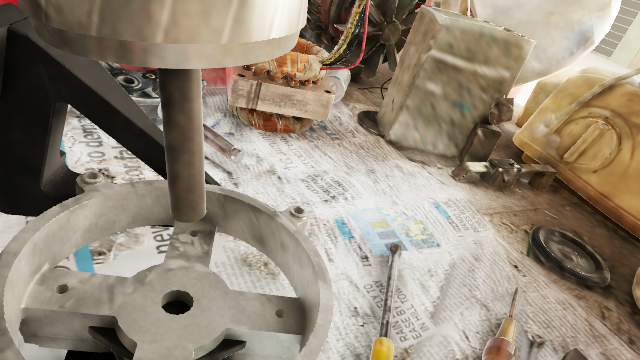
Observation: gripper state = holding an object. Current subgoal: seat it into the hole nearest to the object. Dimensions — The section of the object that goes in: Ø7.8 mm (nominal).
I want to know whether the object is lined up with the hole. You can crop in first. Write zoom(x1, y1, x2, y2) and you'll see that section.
zoom(80, 90, 330, 340)
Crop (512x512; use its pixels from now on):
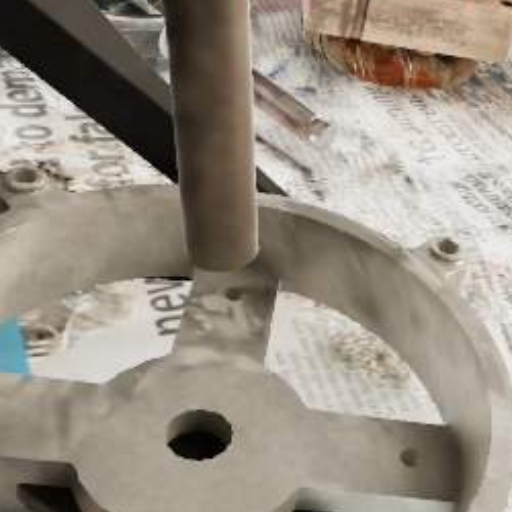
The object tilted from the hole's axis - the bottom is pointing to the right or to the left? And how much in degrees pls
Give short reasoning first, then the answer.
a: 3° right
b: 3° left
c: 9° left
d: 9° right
Bottom at (222, 250)
20 mm back along its center line: (212, 89)
If it were straight, that would be at (244, 94)
The difference has a component of 32.9 px to the left
At about 10.49 px/mm, that's 32.9 / 10.49 = 3.1 mm
Its top leans asin(3.1 / 20) = 9° that way, so its bottom points to the right
=> d
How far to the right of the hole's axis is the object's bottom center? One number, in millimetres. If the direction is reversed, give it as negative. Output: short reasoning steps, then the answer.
Bottom at (222, 250), hole at (199, 434)
Gap along the axis ≈ 30.5 mm
Pushed straight in, it lands at (196, 433)
Its miss has a component of 3.1 px to the left
Scale that way ≈ 8.07 px/mm
Offset = 3.1 / 8.07 = 0.4 mm
=> -0.4
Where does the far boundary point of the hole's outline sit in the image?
(202, 409)
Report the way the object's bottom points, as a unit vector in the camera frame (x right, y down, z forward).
[-0.11, 0.84, 0.53]
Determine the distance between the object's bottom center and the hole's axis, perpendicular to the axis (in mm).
0.4 mm
